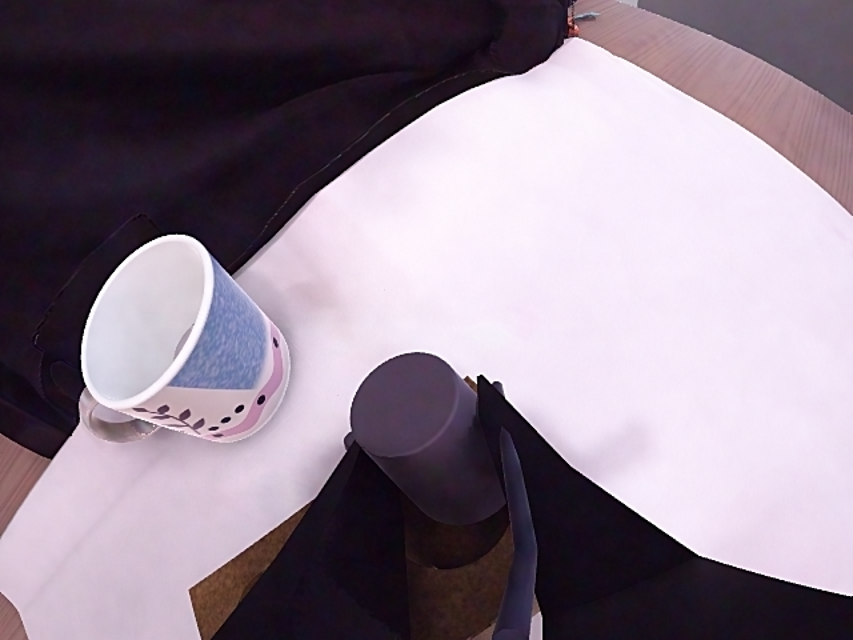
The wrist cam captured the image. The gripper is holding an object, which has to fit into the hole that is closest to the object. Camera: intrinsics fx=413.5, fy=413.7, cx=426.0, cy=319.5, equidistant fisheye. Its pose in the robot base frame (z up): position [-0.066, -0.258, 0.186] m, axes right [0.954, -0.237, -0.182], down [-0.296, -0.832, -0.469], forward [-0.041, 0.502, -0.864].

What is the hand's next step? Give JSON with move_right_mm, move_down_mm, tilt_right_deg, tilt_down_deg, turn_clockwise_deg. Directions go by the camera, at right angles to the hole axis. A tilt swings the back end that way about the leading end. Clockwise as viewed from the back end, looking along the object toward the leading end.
{"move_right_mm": -5.4, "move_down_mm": 7.8, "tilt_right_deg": 0, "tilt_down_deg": -2, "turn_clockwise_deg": 0}
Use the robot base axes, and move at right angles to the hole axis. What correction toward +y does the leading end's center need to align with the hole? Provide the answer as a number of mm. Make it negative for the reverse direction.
-6.7
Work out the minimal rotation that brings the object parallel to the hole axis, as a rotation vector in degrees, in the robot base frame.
[-1, 0, 0]
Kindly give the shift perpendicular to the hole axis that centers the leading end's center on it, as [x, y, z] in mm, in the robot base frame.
[-6.7, -6.7, 0.9]
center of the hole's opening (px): (446, 503)
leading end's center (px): (462, 466)
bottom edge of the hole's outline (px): (448, 569)
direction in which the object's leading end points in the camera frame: [0.38, 0.61, 0.69]
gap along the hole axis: 3.1 mm
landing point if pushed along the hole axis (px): (466, 471)
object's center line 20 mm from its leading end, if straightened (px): (431, 432)
